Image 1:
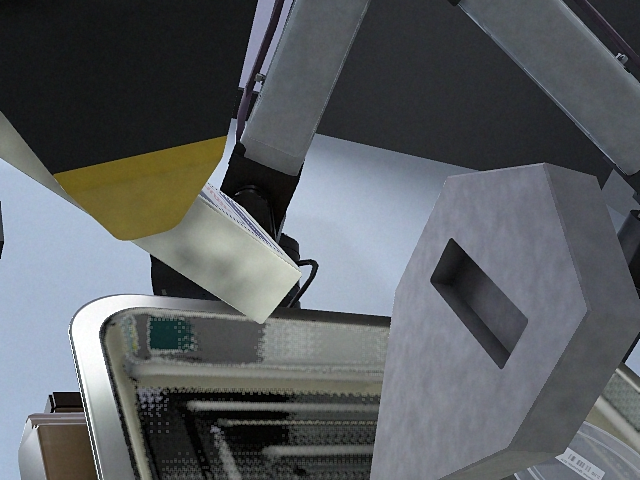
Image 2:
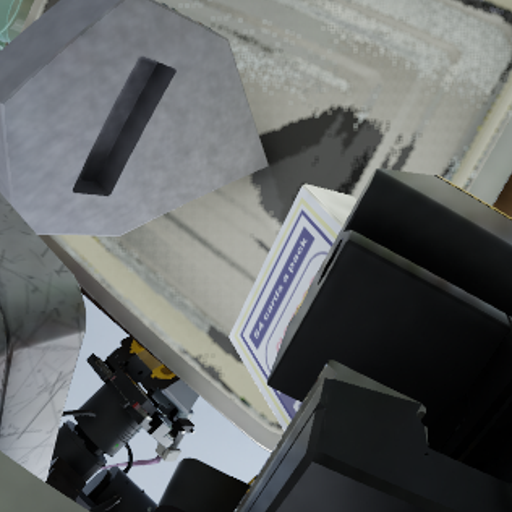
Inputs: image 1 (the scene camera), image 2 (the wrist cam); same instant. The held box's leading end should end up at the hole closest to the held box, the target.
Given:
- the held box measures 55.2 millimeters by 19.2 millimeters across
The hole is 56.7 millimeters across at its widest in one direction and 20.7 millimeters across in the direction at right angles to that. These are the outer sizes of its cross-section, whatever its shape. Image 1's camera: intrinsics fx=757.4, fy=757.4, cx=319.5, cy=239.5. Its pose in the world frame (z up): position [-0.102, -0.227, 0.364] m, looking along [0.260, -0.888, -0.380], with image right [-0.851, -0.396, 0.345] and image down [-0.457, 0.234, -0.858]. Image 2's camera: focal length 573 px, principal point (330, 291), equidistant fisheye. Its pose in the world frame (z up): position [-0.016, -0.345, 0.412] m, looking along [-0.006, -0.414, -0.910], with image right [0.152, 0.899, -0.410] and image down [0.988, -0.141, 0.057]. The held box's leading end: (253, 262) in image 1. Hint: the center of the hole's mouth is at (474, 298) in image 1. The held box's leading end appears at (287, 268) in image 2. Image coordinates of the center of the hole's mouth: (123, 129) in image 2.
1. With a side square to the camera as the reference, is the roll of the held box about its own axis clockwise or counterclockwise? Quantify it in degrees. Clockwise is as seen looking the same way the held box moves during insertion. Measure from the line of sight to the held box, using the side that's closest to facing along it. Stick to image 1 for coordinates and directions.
Clockwise, 8°

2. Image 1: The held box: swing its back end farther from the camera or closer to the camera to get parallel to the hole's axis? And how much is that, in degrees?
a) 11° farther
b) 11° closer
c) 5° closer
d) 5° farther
a

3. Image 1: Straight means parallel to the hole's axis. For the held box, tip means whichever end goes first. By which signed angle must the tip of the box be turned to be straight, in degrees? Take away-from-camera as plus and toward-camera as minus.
-11°

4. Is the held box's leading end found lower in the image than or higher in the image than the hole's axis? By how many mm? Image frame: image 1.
Higher, 0.2 mm

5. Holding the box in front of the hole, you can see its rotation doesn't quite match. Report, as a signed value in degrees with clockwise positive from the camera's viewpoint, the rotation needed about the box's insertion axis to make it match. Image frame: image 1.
+9 degrees

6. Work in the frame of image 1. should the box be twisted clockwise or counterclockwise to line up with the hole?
clockwise

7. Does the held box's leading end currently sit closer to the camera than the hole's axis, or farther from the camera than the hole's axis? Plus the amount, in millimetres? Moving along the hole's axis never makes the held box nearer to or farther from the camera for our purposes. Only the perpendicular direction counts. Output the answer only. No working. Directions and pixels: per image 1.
Closer, 0.1 mm

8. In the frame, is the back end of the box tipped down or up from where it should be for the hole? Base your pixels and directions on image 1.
up

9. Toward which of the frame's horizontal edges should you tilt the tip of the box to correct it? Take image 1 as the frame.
Toward the top edge
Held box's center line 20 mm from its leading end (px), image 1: (204, 228)
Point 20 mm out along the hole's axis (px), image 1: (428, 291)
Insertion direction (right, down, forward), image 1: [0.89, 0.16, 0.43]
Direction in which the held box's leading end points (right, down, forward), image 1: [0.67, 0.52, 0.53]
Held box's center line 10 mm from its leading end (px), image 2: (302, 287)
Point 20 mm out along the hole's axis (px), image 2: (154, 156)
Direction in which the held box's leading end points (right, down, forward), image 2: [-0.49, -0.60, 0.64]
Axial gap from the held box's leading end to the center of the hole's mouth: 86.2 mm
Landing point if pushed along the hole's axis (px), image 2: (122, 129)
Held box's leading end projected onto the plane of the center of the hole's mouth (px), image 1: (474, 298)

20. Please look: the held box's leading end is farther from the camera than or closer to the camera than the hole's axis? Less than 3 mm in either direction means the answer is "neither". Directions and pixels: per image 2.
neither
